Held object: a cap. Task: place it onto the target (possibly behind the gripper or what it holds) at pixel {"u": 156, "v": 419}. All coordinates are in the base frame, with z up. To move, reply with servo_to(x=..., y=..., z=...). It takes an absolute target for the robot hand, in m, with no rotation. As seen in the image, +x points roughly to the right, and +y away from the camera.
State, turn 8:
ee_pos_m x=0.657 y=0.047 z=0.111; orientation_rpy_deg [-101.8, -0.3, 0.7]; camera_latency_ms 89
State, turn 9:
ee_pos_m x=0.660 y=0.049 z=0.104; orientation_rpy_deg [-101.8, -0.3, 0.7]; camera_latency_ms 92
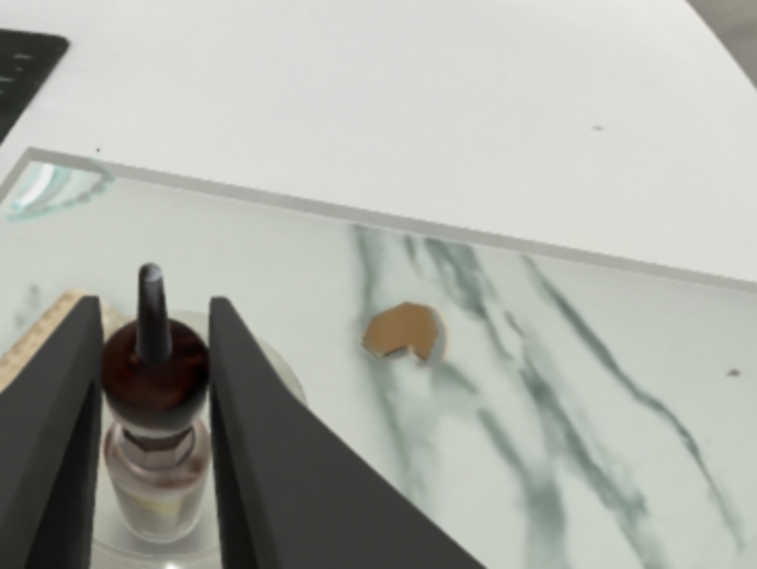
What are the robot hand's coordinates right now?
x=0.660 y=0.049 z=0.104

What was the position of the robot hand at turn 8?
x=0.657 y=0.047 z=0.111

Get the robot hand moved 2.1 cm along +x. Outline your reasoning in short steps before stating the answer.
Now at x=0.660 y=0.049 z=0.104
Move by x=0.021 y=0.000 z=0.000
x: 0.660 + 0.021 = 0.681
y: 0.049 + 0.000 = 0.049
z: 0.104 + 0.000 = 0.104
Answer: servo_to(x=0.681, y=0.049, z=0.104)

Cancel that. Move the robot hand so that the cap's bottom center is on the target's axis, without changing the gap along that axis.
servo_to(x=0.660, y=0.047, z=0.104)

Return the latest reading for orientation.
[-101.8, -0.3, 0.7]
